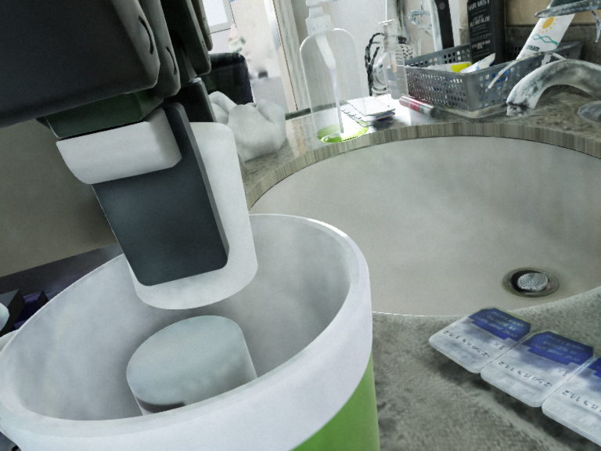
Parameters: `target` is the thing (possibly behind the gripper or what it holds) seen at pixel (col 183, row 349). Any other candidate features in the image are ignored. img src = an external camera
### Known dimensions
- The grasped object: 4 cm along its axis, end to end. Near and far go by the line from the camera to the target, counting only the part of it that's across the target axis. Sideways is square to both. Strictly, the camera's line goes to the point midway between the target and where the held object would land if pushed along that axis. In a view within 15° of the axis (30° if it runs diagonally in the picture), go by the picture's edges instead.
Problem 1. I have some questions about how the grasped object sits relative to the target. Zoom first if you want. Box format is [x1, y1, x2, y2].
[30, 150, 310, 430]
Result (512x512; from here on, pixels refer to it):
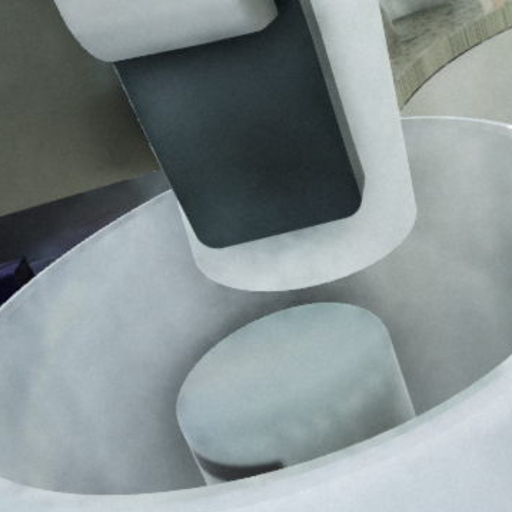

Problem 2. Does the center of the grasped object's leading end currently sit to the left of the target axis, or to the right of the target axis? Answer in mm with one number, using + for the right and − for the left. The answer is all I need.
+10.9

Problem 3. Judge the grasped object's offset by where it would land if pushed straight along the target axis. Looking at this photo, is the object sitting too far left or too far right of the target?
It's sitting too far right.

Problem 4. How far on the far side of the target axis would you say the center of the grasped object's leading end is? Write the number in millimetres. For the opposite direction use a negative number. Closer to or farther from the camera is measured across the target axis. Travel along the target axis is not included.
+2.6

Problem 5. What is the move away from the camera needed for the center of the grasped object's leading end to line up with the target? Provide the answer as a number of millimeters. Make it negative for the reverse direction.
-2.6

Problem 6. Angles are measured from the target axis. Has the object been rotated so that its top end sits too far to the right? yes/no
yes

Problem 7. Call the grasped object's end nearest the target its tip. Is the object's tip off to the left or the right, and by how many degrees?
The left, 6°
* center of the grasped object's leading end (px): x=306, y=228
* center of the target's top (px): x=280, y=364
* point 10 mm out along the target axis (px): x=260, y=313
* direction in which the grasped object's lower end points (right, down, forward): [0.11, 0.91, 0.41]
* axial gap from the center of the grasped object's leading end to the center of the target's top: 19.4 mm
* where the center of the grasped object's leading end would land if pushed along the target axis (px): x=342, y=328
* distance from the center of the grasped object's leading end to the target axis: 11.3 mm
